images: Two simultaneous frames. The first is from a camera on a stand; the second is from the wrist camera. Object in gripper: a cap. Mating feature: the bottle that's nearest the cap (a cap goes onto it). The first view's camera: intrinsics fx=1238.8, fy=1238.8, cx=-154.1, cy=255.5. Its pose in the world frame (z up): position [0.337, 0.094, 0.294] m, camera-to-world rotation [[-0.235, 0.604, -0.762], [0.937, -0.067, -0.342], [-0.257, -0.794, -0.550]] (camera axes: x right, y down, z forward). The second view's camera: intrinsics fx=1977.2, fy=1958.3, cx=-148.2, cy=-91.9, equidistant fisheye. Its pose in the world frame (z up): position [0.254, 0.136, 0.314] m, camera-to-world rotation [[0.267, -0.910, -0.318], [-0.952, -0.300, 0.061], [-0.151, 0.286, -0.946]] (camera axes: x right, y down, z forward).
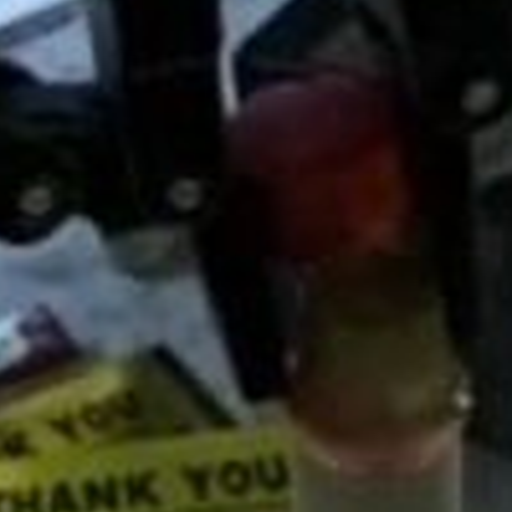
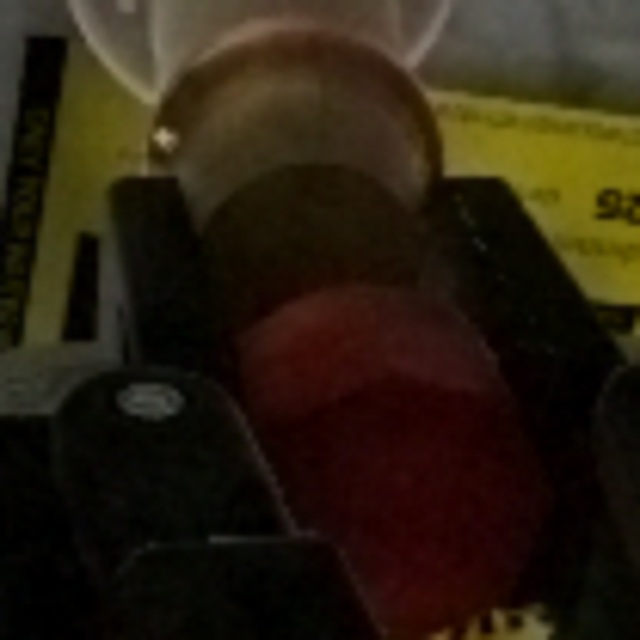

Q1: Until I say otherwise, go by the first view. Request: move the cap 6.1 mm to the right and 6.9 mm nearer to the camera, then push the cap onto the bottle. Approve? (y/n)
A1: No. Tilt the cap's back end 6° to the right and 4° further from the camera, pivoting on its leading end. Then make that move, and guide it straight on.
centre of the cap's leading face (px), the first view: x=317, y=210
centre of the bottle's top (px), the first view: x=367, y=288
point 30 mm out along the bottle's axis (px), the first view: x=361, y=103
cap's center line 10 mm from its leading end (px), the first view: x=306, y=154
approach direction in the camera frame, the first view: [0.26, 0.79, 0.55]
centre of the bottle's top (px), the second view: x=308, y=268
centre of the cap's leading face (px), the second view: x=351, y=421
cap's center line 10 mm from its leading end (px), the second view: x=378, y=489
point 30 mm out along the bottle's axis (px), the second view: x=334, y=476
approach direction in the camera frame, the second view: [0.15, -0.29, 0.95]
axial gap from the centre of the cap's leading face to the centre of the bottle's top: 8.9 mm
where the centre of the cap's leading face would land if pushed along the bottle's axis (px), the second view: x=343, y=363
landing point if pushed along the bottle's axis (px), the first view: x=320, y=260

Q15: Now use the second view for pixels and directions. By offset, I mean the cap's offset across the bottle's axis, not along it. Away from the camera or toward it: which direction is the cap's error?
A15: Away from the camera.

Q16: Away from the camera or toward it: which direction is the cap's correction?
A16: Toward the camera.
